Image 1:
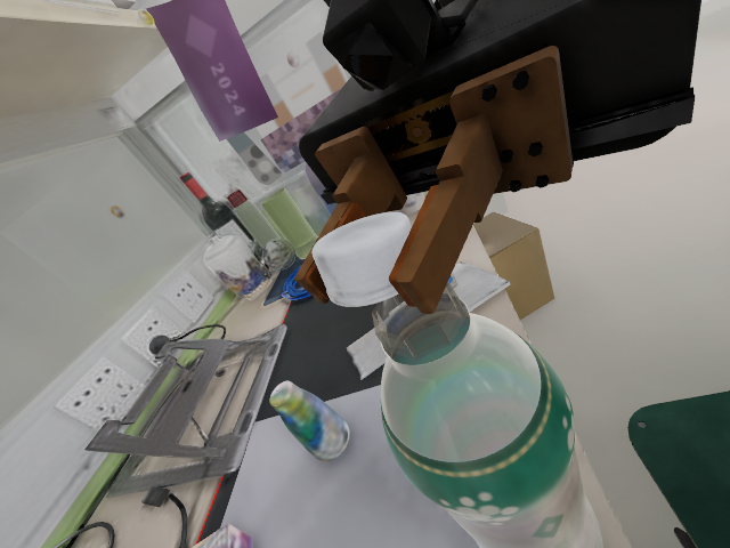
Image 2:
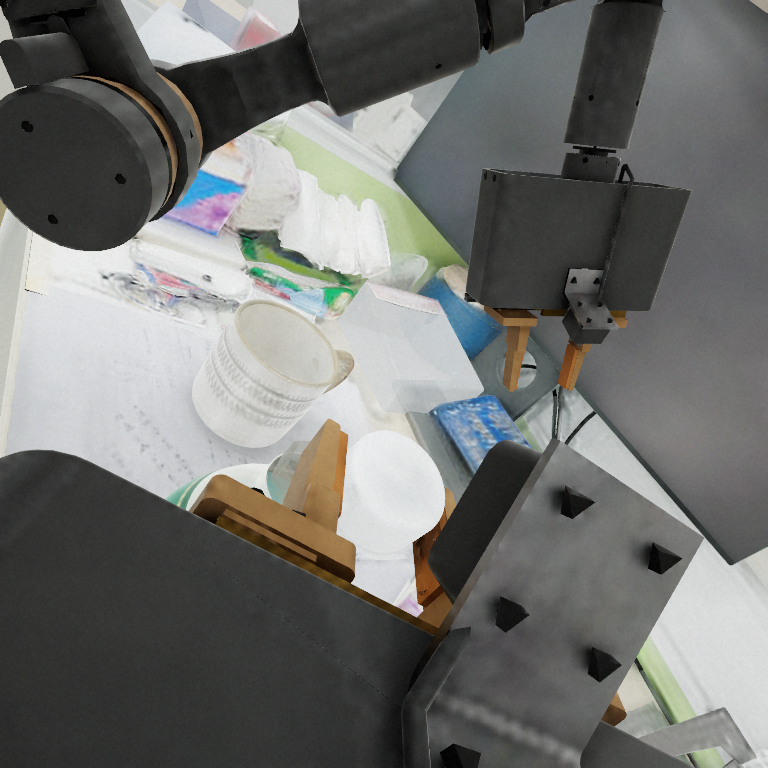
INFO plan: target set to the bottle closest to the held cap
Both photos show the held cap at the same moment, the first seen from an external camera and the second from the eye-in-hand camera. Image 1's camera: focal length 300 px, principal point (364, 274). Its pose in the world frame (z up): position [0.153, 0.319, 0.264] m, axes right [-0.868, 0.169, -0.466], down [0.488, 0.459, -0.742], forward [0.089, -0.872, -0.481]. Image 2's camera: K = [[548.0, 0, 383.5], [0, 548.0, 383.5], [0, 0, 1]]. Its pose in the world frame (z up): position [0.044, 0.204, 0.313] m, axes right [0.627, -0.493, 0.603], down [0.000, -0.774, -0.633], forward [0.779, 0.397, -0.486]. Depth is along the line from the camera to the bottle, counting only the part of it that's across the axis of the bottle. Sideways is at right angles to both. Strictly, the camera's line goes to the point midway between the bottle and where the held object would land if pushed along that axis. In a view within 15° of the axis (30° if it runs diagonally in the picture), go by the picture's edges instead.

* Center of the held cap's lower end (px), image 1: (375, 278)
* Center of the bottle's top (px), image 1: (411, 304)
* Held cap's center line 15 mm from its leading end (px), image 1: (359, 233)
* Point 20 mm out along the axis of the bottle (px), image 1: (379, 246)
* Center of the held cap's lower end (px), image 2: (369, 503)
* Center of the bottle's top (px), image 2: (323, 474)
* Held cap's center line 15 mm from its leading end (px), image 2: (399, 480)
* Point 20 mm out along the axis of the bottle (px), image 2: (364, 432)
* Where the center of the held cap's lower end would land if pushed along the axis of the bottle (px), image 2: (359, 512)
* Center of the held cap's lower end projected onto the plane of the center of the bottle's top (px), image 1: (382, 289)

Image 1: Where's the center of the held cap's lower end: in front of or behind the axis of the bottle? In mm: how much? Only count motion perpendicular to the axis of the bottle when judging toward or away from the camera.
Behind, 13.6 mm

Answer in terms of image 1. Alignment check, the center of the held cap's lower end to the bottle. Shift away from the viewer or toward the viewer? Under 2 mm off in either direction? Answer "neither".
Toward

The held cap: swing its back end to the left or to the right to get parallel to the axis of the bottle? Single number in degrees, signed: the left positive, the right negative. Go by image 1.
+9.9

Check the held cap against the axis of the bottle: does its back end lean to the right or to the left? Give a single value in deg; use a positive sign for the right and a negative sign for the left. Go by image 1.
+9.9

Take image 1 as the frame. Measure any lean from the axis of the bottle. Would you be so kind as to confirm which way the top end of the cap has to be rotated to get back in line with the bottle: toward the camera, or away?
Toward

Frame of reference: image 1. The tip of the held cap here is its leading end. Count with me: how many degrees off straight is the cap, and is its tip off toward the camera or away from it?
6.0 degrees, toward the camera.

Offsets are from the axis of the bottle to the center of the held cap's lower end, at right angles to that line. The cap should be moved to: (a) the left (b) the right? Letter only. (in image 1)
b

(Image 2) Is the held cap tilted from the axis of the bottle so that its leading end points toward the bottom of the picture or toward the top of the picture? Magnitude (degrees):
Up, 2.5 deg

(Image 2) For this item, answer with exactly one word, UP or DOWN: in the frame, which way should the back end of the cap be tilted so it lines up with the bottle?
UP

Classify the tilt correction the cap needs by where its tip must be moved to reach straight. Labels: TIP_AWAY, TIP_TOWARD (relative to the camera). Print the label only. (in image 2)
TIP_TOWARD

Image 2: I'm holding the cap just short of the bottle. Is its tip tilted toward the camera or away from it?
Away from the camera.
